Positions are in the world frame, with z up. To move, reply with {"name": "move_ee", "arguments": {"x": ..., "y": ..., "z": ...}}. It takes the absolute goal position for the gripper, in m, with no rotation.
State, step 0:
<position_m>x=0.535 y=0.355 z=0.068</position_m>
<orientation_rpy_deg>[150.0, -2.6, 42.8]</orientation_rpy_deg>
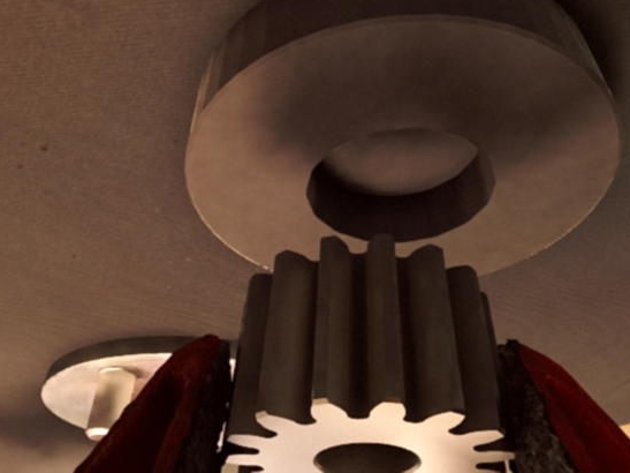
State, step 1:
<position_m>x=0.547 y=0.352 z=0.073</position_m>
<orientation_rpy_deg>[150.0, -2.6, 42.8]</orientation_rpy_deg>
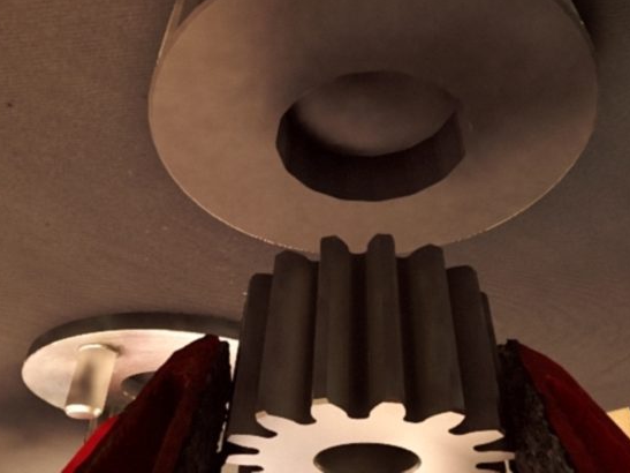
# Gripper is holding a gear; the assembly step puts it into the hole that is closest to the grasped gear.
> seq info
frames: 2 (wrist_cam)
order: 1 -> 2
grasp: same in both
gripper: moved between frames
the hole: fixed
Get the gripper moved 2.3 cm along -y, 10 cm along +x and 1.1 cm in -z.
{"name": "move_ee", "arguments": {"x": 0.647, "y": 0.329, "z": 0.062}}
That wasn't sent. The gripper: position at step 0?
x=0.535 y=0.355 z=0.068
